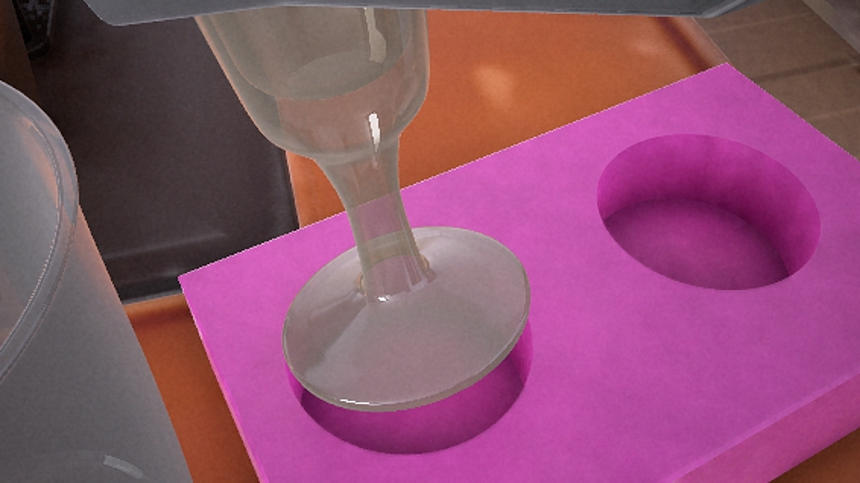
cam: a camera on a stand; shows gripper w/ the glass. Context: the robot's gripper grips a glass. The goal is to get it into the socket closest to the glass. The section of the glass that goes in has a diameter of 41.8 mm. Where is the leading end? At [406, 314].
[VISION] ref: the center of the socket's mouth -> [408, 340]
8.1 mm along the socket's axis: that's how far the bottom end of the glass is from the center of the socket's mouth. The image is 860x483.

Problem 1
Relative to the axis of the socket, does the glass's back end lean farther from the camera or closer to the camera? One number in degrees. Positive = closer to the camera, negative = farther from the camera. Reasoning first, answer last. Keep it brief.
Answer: If it were straight, the glass would be seen about 37° from end-on
It's seen about 49° from end-on
Its back end leans 49 - 37 = 12° farther from the camera, so its leading end points closer to the camera
=> -12
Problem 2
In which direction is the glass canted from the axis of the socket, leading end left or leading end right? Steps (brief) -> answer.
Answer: Leading end at [406, 314]
50 mm back along its center line: [317, 39]
If it were straight, that would be at [389, 68]
The difference has a component of 72.2 px left
At about 7.88 px/mm, that's 72.2 / 7.88 = 9.2 mm
Its back end leans asin(9.2 / 50) = 11° that way, so its leading end points right
=> right
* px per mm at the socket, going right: 5.8
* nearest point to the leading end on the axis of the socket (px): [406, 312]
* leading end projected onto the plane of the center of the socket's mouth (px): [408, 342]
